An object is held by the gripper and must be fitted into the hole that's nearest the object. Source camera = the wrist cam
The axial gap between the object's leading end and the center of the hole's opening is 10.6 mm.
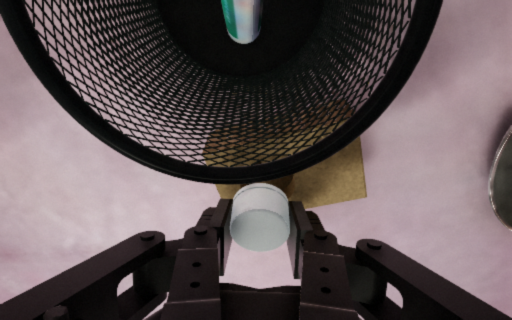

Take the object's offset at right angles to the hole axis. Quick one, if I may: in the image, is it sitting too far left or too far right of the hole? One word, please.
left
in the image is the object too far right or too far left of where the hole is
too far left
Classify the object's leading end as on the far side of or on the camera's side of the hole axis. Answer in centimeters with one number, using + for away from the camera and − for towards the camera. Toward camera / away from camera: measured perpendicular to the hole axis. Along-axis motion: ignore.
0.57
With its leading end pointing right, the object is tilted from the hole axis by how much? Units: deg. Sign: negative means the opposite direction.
0
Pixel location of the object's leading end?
[260, 205]
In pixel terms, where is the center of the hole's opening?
[267, 184]
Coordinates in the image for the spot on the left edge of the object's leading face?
[232, 204]
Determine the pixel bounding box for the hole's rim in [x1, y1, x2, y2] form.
[240, 161, 295, 206]
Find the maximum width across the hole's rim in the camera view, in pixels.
55 px
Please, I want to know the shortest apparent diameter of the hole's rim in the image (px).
45 px
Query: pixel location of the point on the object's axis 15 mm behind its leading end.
[259, 225]
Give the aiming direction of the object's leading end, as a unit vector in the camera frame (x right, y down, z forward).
[0.03, -0.55, 0.84]
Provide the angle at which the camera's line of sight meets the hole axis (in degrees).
36°
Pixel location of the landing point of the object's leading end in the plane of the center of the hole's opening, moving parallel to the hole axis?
[260, 192]
